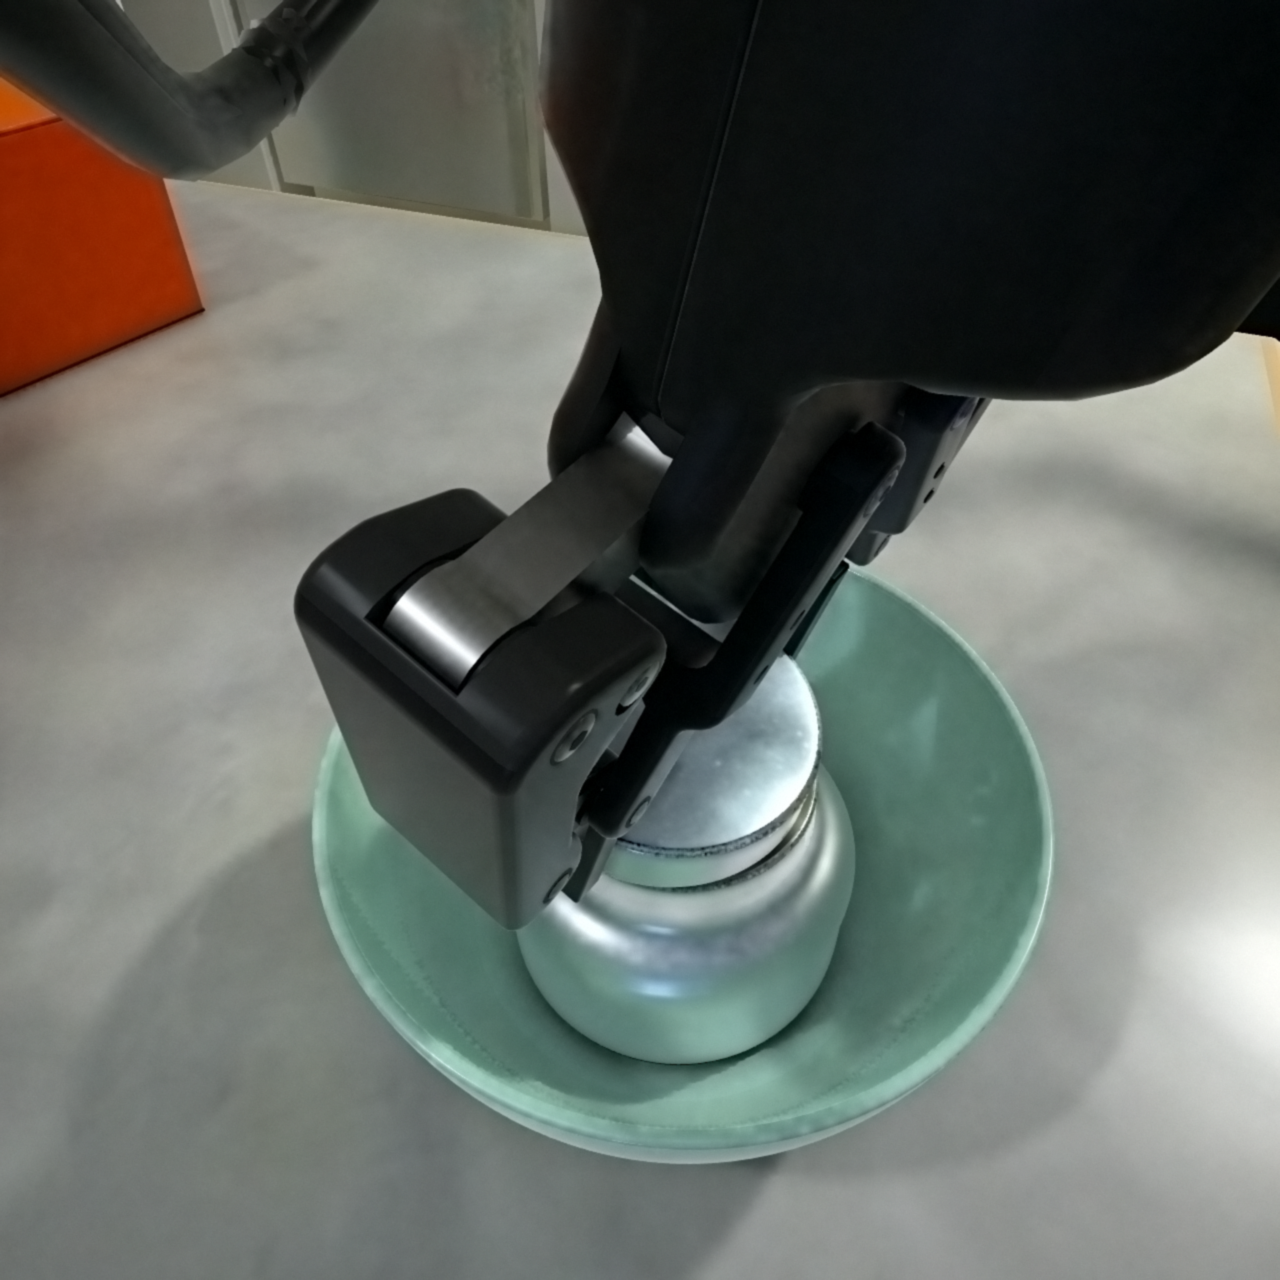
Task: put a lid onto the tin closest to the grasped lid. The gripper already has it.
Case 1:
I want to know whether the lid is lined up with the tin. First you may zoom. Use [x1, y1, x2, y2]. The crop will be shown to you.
[330, 460, 930, 1060]
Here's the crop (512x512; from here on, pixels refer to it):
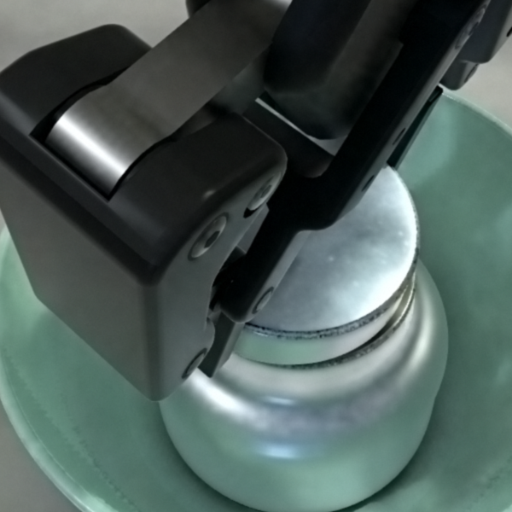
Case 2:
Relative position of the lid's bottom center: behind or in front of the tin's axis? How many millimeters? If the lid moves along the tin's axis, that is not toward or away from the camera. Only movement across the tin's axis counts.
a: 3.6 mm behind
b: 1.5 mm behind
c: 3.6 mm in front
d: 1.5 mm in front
b
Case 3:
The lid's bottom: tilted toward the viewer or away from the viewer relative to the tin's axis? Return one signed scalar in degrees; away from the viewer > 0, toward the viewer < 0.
4.7
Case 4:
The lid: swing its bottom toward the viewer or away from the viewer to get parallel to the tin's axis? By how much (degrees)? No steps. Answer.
4.7 deg toward
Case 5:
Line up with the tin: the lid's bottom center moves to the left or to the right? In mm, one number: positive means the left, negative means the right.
-4.7
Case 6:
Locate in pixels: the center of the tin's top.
(299, 262)
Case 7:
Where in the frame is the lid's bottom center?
(280, 243)
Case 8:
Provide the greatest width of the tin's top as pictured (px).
236
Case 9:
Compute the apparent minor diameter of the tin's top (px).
192
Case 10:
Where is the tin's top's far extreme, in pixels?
(300, 174)
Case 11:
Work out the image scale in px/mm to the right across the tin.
4.0
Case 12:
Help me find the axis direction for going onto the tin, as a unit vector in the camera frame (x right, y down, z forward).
[0.01, 0.69, 0.72]
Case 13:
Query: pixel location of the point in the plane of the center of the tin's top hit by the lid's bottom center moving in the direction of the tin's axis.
(280, 256)
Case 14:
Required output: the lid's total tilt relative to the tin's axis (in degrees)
8.7
